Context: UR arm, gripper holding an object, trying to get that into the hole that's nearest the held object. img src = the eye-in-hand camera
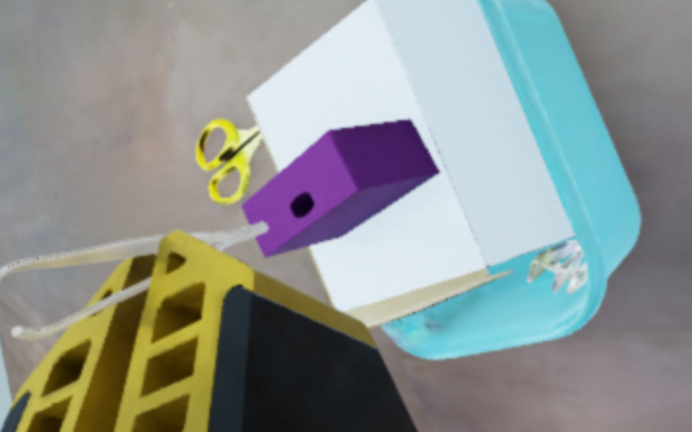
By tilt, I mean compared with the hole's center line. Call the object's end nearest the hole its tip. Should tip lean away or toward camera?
toward

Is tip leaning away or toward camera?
away

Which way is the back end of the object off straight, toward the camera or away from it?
Toward the camera, by 20.1°.

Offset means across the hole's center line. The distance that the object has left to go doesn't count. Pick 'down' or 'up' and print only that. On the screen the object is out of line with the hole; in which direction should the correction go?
up

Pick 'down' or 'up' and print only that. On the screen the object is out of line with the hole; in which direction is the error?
down

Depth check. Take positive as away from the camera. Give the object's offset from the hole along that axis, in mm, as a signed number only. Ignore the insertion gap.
-12.5

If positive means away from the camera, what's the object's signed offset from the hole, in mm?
-12.5 mm

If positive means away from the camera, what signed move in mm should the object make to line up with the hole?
+12.5 mm
